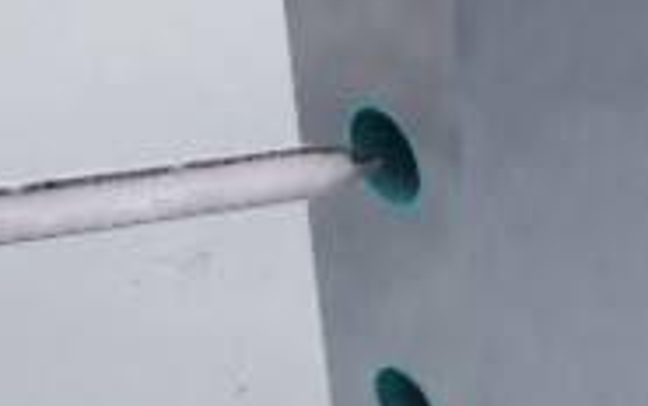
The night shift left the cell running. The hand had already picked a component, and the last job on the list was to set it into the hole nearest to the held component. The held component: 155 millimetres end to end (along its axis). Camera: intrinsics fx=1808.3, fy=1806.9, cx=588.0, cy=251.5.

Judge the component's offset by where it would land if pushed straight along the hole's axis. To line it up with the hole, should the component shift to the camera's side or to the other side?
the other side
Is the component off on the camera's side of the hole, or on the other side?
the camera's side
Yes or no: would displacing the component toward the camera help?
No
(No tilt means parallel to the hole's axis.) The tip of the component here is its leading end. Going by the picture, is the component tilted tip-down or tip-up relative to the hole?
tip-down
